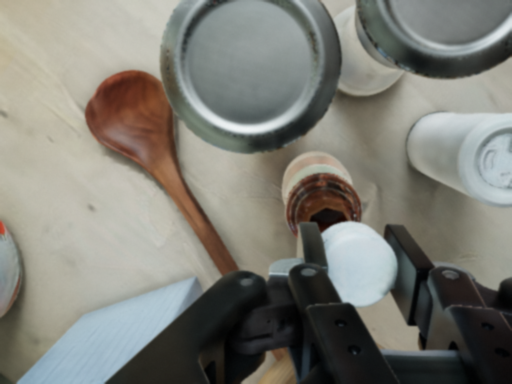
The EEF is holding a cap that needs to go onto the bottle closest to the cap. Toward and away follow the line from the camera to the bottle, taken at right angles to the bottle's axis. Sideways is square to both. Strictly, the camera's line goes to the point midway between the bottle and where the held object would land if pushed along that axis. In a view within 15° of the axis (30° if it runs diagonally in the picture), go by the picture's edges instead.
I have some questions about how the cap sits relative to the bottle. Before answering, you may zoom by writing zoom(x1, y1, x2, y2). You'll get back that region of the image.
zoom(270, 180, 400, 310)
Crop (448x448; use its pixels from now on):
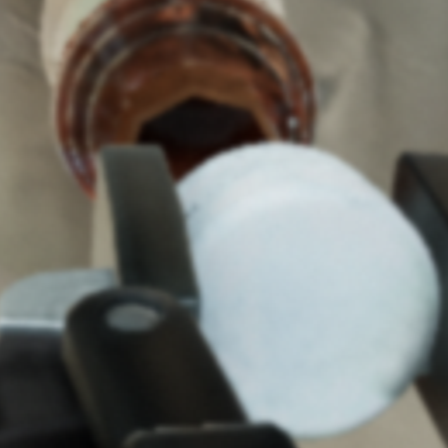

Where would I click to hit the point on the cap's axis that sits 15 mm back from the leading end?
(299, 305)

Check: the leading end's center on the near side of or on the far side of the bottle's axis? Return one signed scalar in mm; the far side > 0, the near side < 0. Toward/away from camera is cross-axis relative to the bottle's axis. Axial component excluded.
+3.1

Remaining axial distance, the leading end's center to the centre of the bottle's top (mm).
35.9 mm

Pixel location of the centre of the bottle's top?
(202, 169)

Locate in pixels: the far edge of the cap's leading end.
(310, 382)

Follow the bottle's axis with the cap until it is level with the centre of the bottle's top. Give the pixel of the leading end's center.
(237, 180)

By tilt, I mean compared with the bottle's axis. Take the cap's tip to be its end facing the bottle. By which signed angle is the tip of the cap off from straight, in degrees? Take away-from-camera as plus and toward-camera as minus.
+2°

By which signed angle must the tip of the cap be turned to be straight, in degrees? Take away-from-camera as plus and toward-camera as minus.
-2°

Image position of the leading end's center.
(270, 267)

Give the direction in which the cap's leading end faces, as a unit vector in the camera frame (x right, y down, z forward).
[0.01, -0.12, 0.99]

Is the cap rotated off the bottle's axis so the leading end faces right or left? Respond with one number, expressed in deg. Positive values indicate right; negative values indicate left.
-5

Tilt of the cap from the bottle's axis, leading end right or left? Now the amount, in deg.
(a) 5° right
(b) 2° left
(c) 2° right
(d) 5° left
d

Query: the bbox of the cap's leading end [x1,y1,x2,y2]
[143, 141, 397, 389]
